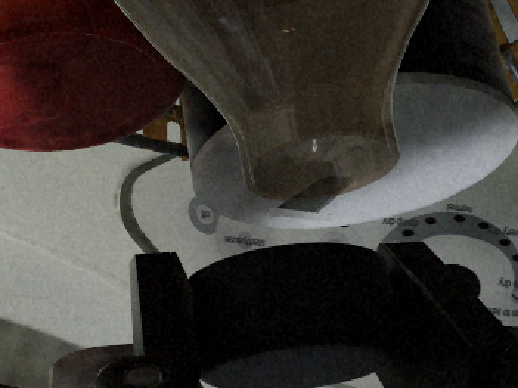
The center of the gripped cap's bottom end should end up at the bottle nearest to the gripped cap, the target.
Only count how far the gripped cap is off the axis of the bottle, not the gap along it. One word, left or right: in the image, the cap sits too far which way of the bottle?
left
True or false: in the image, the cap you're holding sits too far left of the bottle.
True
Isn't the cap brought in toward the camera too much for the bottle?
Yes
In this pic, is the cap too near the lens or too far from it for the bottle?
Too near
